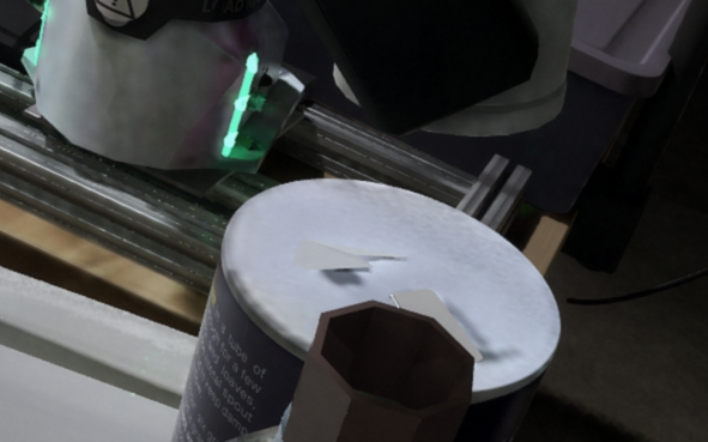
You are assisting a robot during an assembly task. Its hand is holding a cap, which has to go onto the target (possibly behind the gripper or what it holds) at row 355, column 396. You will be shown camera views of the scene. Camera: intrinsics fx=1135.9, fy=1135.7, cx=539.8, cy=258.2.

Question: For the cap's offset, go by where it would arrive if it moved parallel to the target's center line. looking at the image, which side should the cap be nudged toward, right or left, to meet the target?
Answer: right

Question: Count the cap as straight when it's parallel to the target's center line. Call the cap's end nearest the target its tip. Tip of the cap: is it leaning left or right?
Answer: Right.

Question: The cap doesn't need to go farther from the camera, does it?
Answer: No, it doesn't.
